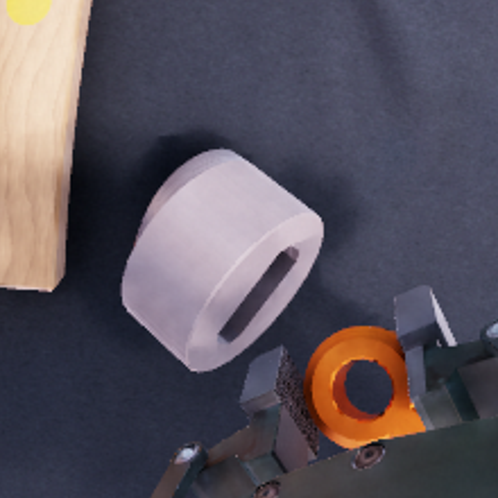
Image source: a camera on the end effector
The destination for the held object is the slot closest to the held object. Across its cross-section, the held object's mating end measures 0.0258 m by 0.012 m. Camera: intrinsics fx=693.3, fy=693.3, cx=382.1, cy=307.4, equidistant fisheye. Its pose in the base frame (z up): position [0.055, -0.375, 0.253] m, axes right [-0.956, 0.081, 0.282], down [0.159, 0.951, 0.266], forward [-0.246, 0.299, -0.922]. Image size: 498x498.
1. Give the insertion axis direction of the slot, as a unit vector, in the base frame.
[0.60, -0.59, -0.54]
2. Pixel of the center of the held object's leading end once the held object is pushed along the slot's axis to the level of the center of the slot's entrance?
(256, 295)
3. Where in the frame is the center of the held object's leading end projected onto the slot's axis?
(322, 349)
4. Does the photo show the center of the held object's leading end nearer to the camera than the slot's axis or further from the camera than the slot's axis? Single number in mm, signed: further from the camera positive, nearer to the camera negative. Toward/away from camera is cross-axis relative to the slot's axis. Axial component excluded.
-2
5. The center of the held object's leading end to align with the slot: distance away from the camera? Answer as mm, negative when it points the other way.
+2
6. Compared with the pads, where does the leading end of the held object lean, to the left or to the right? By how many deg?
left, 30°
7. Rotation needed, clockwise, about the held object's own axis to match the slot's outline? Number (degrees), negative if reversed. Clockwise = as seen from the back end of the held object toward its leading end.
+3
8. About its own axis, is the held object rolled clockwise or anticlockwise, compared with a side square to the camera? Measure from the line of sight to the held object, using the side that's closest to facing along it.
anticlockwise
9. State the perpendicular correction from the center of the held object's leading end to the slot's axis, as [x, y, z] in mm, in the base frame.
[-0.7, 0.5, -1.3]
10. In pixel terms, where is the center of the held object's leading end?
(320, 349)
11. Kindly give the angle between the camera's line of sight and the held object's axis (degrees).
79°
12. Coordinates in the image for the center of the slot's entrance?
(258, 296)
